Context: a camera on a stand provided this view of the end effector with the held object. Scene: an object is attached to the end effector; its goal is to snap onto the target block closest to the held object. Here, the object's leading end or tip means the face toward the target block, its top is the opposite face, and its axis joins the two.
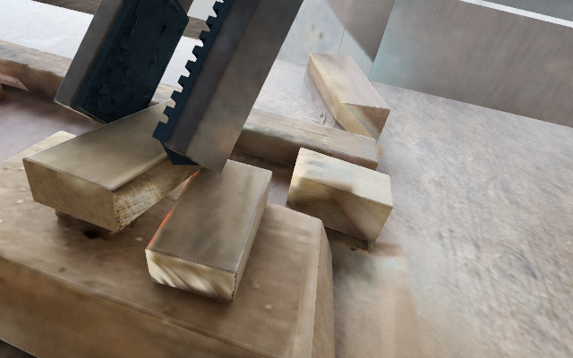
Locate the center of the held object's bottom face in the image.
(151, 170)
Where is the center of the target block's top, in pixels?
(218, 203)
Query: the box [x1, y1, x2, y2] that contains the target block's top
[141, 152, 274, 275]
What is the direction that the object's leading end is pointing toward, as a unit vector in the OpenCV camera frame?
[-0.19, 0.81, 0.55]
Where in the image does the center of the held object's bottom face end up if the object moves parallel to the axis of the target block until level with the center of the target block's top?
(152, 183)
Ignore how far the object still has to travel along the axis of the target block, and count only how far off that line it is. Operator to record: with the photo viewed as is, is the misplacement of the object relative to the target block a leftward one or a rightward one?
Leftward
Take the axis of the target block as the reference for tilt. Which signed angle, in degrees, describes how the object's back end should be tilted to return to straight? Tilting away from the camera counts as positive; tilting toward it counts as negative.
-5°
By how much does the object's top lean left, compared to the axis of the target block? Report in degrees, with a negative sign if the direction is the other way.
-3
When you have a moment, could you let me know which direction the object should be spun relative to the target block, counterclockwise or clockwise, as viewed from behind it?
Counterclockwise
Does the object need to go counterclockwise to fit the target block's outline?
Yes
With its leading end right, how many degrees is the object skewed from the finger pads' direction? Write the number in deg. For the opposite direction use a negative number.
0
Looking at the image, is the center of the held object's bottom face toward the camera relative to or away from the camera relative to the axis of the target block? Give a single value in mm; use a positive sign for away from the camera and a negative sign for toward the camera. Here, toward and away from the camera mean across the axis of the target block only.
9.8
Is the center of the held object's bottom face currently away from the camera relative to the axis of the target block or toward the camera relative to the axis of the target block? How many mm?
Away, 9.8 mm
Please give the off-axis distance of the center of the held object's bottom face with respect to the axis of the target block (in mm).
21.3 mm
